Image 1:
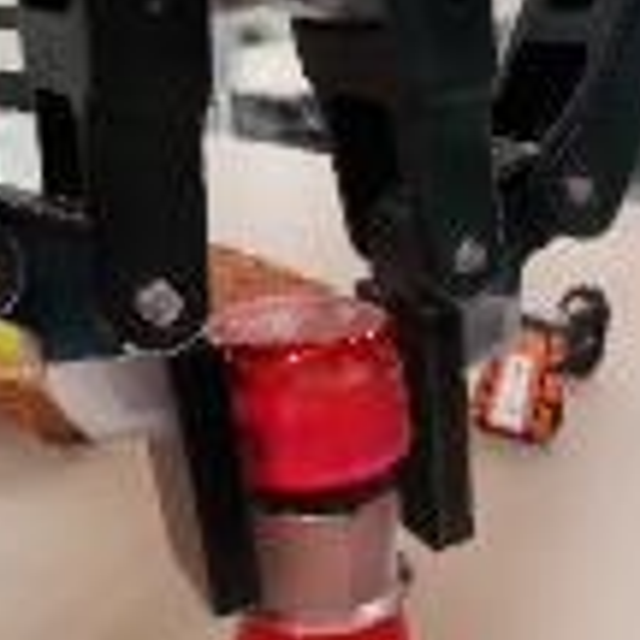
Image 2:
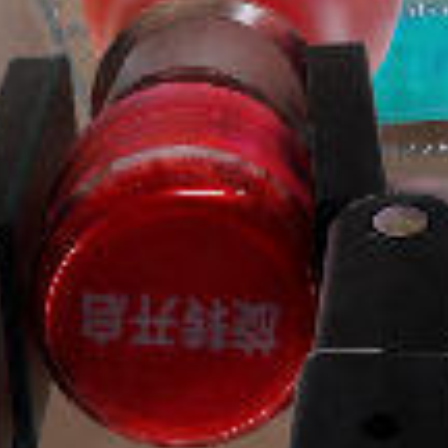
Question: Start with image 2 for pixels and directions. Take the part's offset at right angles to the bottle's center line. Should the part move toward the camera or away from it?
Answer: toward
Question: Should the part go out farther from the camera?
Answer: No
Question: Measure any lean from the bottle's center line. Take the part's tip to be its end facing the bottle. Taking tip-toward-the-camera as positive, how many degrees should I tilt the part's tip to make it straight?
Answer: -4 degrees
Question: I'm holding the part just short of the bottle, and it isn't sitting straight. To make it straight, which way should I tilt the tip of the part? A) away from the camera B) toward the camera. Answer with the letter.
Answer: A
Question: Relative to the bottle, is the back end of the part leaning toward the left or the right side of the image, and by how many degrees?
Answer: Toward the right side, 5 degrees
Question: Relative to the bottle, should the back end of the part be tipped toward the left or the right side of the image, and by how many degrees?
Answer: Toward the left side, 5 degrees
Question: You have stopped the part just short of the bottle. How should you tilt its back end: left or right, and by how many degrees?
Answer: Left, 5°
